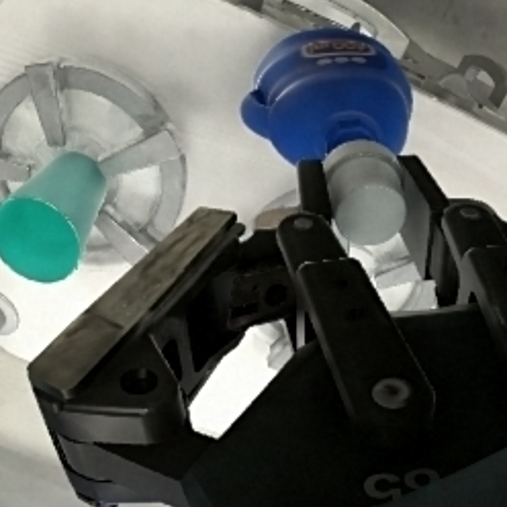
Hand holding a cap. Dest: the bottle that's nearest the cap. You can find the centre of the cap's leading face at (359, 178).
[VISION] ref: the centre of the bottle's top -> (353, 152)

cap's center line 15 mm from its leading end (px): (366, 201)
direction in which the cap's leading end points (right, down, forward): [-0.01, -0.34, 0.94]
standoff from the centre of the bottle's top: 33.3 mm
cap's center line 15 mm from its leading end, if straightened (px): (366, 201)
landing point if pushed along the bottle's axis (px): (347, 137)
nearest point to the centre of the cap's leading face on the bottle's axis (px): (365, 194)
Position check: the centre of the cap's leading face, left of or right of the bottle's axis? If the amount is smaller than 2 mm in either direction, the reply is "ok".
ok
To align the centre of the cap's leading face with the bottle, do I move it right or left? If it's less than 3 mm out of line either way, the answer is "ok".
ok
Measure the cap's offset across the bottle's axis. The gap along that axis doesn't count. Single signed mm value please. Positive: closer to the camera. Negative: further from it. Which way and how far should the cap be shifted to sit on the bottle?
-5.9
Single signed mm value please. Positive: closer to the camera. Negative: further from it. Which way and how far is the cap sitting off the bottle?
5.9
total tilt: 0°
